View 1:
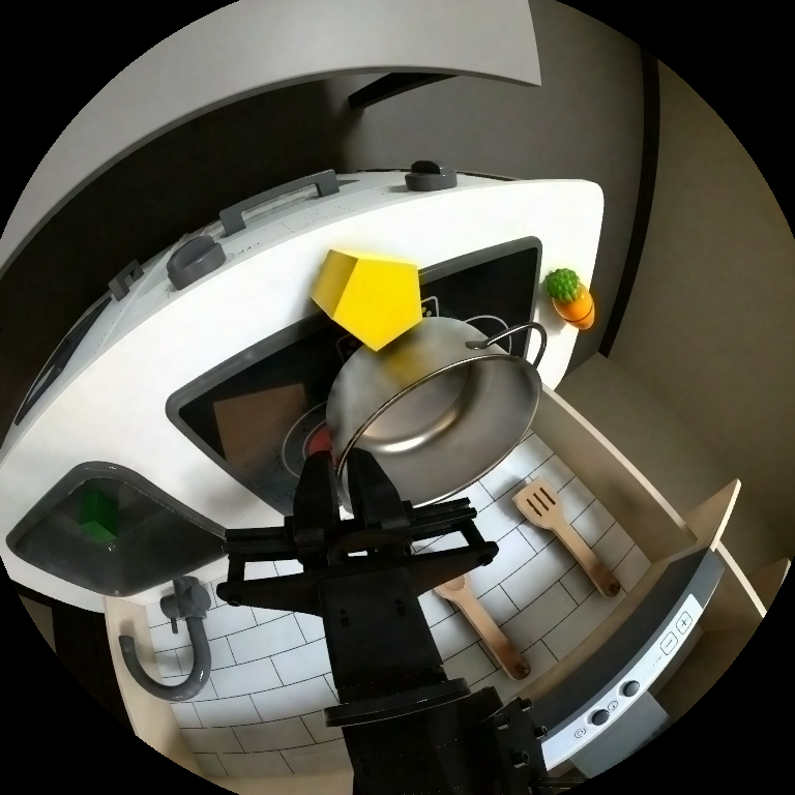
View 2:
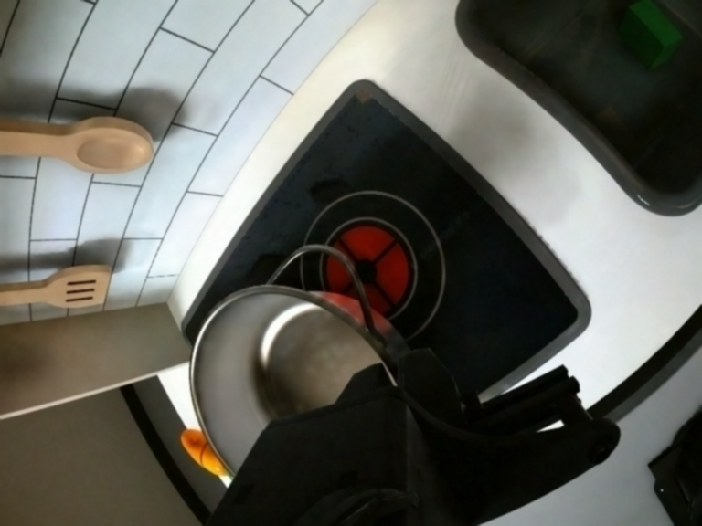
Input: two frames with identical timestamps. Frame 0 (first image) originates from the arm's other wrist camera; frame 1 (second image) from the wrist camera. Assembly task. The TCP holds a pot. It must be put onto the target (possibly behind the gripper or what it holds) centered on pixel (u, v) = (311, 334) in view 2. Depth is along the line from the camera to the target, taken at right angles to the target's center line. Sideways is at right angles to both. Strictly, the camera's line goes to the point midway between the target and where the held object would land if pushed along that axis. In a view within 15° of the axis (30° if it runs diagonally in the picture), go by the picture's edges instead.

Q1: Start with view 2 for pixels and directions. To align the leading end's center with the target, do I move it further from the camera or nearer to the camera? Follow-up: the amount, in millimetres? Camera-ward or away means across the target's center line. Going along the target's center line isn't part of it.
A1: Further, 8.4 mm
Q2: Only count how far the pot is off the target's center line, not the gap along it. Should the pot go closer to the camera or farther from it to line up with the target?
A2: Farther
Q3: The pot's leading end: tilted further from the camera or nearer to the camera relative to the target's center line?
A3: Further
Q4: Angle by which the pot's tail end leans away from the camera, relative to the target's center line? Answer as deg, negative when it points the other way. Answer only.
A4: -7
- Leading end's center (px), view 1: [409, 389]
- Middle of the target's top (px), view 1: [406, 402]
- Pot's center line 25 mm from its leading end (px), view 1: [427, 417]
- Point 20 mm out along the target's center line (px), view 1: [421, 419]
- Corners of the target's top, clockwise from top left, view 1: [174, 411], [538, 245], [514, 397], [302, 522]
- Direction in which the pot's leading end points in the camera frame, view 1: [-0.38, -0.65, 0.66]
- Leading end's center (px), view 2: [331, 384]
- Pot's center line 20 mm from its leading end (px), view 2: [314, 397]
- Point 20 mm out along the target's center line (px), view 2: [292, 342]
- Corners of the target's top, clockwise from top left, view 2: [360, 87], [582, 315], [287, 487], [183, 330]
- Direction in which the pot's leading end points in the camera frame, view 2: [0.38, 0.00, 0.92]
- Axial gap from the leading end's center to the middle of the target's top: 18.3 mm
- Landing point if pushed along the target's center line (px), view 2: [346, 373]
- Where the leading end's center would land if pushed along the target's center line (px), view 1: [395, 372]
